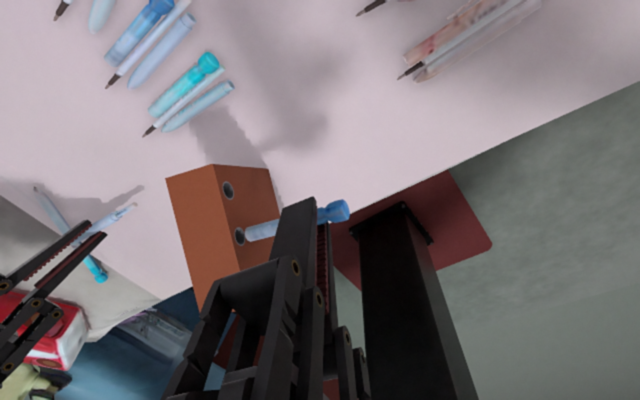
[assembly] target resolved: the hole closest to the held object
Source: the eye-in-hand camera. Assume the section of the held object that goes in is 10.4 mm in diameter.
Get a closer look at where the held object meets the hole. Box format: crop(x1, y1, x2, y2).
crop(200, 180, 300, 280)
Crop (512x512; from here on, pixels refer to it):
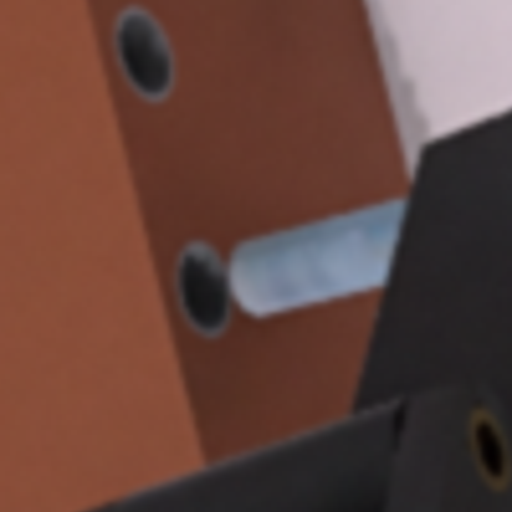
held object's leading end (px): [254, 278]
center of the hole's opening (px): [205, 288]
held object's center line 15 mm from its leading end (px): [342, 255]
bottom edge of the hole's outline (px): [213, 330]
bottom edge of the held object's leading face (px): [262, 315]
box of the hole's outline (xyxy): [180, 247, 228, 330]
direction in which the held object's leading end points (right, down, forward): [-0.89, 0.25, 0.37]
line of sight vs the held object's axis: 53°

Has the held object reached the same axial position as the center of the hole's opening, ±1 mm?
no
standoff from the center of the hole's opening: 6 mm
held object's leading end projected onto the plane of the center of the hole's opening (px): [214, 287]
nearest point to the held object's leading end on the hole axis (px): [245, 279]

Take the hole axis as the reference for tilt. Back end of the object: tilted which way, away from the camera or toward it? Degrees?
Toward the camera, 8°

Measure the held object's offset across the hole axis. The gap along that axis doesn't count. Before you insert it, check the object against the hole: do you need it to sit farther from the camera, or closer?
Closer

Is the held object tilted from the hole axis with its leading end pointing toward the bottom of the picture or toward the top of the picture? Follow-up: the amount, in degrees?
down, 1°
